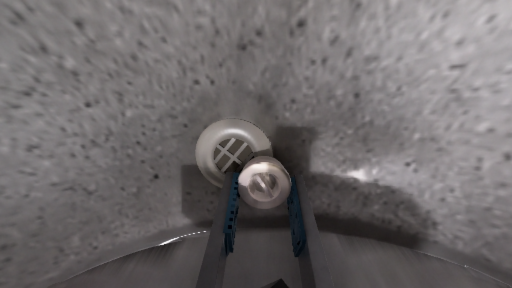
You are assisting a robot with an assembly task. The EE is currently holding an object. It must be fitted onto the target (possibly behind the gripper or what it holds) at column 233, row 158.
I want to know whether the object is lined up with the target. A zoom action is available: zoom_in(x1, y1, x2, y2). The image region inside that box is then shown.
zoom_in(100, 28, 360, 288)
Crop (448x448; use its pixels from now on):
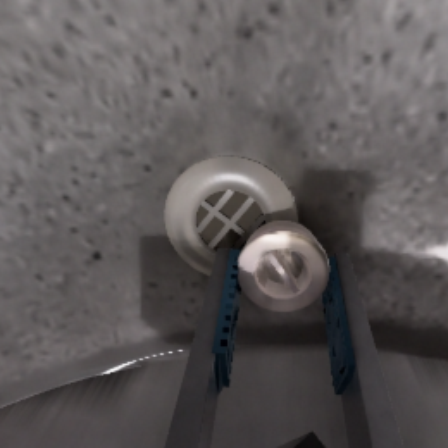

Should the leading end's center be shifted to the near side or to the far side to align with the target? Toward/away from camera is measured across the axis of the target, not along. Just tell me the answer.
Near side

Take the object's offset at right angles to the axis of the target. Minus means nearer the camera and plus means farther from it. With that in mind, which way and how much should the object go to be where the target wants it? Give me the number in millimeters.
-9 mm
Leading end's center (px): (282, 253)
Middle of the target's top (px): (230, 224)
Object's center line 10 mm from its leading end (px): (282, 265)
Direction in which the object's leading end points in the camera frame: [0.03, -0.30, 0.95]
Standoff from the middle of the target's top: 1 mm
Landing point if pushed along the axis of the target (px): (282, 252)
